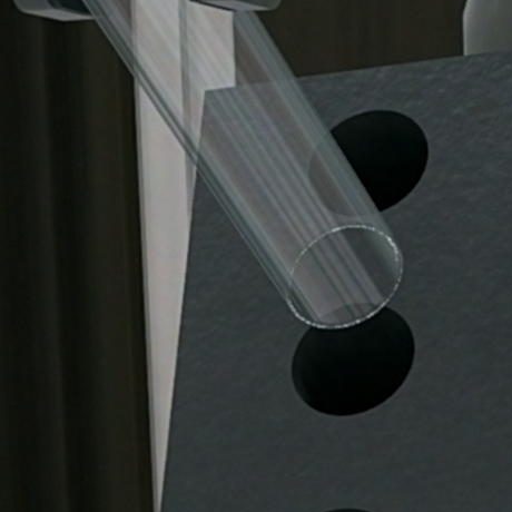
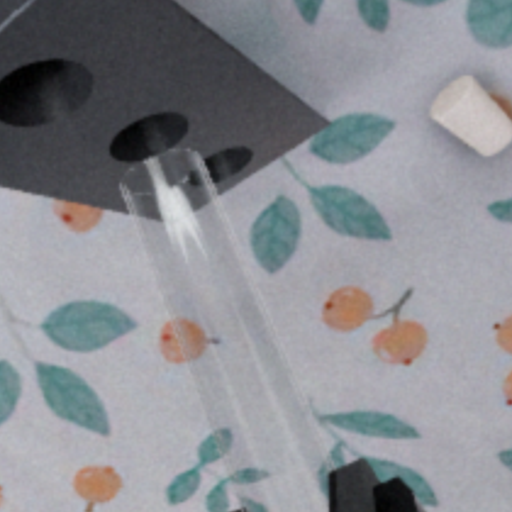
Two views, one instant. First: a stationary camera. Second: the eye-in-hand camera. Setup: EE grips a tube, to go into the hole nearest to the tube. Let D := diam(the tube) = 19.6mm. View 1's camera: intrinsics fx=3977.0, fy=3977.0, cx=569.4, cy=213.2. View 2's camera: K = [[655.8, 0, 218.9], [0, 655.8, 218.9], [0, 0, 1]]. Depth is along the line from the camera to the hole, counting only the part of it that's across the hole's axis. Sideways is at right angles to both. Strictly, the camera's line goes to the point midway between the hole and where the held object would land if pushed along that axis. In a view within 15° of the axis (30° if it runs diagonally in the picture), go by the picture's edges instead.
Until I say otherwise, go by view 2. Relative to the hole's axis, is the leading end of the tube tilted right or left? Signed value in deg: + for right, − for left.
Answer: 1.3
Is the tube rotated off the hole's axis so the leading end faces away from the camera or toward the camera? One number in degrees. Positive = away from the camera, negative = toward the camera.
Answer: 0.3
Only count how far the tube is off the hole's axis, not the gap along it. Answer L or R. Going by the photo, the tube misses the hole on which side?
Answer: L
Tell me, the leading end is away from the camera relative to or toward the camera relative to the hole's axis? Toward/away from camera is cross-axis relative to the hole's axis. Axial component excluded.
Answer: Toward
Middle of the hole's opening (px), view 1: [352, 358]
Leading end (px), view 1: [344, 275]
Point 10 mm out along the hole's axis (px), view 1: [332, 327]
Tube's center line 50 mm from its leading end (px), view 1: [229, 97]
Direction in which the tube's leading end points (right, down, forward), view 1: [0.29, 0.54, 0.79]
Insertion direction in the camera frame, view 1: [0.28, 0.53, 0.80]
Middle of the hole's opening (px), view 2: [149, 138]
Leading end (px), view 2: [161, 172]
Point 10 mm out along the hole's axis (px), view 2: [164, 172]
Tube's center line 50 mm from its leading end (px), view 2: [245, 381]
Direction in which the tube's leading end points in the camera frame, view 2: [-0.37, -0.87, 0.33]
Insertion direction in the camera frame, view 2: [-0.39, -0.86, 0.33]
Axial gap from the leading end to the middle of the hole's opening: 1.32 cm
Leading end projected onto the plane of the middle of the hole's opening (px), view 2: [140, 125]
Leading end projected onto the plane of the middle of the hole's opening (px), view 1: [371, 318]
